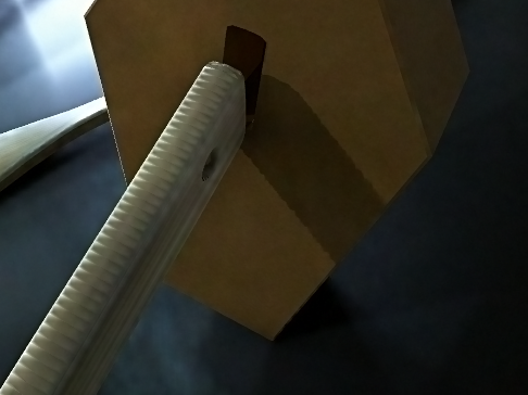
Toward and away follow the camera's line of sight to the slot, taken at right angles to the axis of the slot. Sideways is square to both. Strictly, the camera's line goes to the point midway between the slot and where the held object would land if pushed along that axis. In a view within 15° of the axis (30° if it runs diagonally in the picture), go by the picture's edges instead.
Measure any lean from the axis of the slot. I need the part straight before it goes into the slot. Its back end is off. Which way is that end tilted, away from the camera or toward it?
Away from the camera.
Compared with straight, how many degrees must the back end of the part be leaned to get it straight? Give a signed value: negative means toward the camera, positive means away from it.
-13.2°
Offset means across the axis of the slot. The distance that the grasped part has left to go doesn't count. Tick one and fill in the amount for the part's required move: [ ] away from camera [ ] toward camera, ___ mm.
Toward camera, 2 mm
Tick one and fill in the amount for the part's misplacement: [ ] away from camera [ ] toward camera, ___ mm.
Away from camera, 2 mm
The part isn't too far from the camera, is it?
Yes, it is.
